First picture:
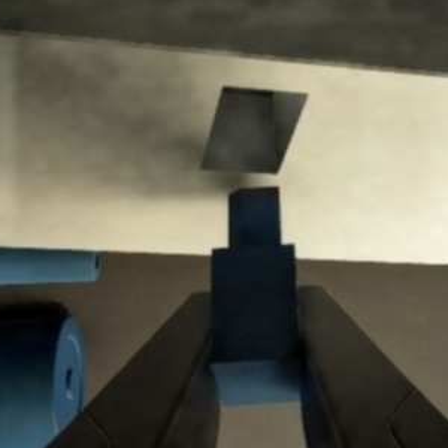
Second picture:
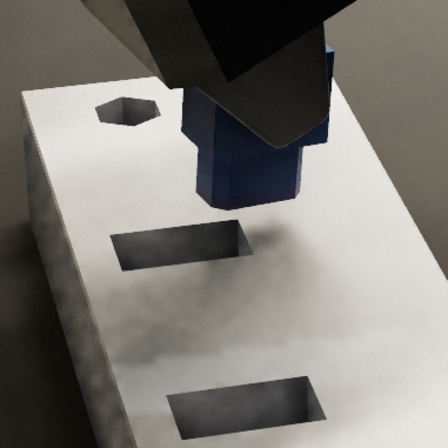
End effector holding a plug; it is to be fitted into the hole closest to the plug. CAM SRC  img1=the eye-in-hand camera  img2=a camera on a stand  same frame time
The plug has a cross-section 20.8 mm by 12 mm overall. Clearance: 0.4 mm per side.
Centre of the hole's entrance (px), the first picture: (252, 133)
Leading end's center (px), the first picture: (256, 211)
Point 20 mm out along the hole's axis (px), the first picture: (257, 250)
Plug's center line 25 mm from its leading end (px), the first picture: (259, 370)
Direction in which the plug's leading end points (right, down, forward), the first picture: [-0.07, -0.80, 0.59]
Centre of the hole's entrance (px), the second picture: (181, 244)
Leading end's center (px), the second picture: (250, 194)
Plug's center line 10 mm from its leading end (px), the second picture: (254, 139)
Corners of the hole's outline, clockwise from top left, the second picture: (109, 234), (237, 219), (253, 254), (122, 271)
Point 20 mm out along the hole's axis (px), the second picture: (175, 135)
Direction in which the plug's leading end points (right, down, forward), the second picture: [-0.09, 0.88, 0.47]
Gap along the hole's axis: 6.2 mm
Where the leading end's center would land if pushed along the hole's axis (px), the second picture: (251, 227)
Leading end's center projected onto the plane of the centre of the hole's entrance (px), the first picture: (254, 178)

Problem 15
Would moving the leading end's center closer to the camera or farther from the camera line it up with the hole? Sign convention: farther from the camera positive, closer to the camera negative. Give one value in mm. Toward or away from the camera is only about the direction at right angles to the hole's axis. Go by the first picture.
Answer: -12.8

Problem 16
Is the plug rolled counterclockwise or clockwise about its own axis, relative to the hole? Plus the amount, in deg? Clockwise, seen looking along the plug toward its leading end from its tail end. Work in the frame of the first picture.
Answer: Counterclockwise, 15 deg

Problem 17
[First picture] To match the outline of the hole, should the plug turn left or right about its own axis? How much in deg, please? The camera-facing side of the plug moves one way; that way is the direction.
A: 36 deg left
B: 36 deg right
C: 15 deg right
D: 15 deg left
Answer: C

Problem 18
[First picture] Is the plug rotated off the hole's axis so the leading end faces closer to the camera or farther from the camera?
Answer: Closer

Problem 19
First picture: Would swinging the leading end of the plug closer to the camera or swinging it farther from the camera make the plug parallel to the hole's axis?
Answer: Farther
